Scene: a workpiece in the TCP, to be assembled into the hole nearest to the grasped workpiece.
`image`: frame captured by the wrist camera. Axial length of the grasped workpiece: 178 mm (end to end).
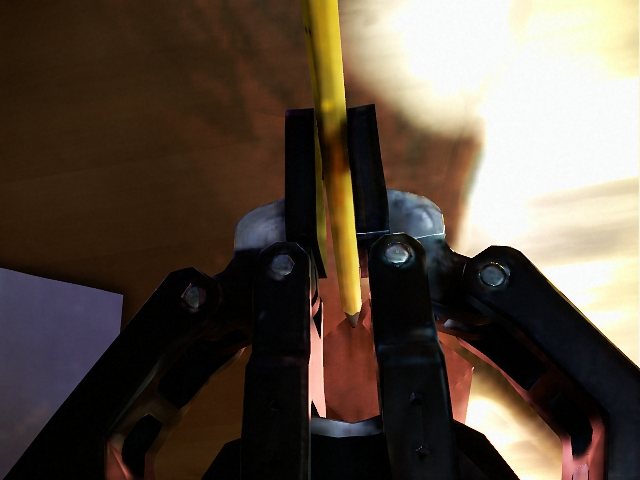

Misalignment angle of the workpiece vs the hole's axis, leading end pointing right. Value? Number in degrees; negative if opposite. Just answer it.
-1.0
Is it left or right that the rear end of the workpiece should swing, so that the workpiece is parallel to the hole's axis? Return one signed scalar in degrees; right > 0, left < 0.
-1.0
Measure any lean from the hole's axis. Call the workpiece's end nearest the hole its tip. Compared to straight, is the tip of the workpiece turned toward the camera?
No
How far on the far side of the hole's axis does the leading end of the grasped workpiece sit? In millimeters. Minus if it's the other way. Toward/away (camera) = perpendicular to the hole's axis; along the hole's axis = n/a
-2
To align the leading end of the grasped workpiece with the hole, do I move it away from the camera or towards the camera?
Away
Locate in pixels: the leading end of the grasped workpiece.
(353,326)
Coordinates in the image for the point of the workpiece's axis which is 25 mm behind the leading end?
(350,293)
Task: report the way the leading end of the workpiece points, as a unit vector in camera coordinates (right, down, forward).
[0.10, 0.59, 0.80]
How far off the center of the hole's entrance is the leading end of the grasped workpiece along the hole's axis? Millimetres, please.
1 mm
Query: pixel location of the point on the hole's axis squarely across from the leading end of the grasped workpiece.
(377,320)
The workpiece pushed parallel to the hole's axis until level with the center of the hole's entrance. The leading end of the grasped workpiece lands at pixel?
(353,328)
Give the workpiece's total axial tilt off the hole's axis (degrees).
5.0
